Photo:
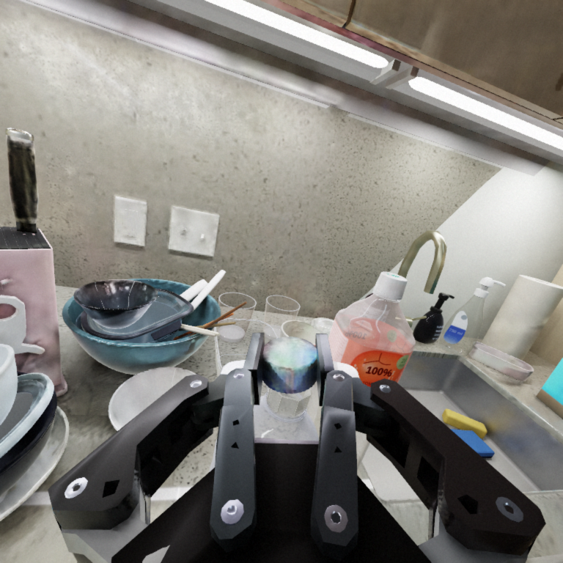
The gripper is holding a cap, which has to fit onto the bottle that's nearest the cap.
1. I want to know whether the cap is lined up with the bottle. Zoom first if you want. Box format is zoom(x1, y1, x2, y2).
zoom(220, 330, 350, 460)
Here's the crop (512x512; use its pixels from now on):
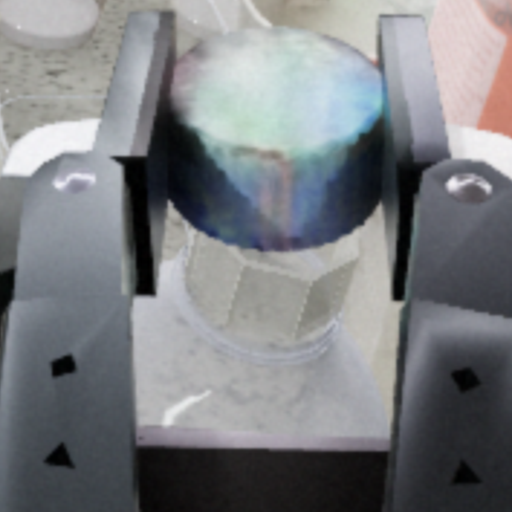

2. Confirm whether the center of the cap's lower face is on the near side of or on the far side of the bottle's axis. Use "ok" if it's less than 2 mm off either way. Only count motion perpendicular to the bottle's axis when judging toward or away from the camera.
Near side

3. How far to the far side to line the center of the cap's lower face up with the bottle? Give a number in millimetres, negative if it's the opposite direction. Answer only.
+10.8

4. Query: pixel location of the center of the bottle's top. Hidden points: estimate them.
[280, 214]

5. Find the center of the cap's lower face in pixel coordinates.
[273, 173]

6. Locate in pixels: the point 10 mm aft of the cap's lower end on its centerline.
[274, 117]

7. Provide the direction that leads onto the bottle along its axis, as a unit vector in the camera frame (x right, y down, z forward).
[-0.23, 0.92, 0.33]

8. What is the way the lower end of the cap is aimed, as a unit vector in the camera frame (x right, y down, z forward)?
[-0.01, 0.95, 0.32]

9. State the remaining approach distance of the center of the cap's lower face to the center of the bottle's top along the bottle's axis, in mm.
15.4 mm

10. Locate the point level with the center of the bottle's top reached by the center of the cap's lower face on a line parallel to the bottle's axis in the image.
[250, 252]
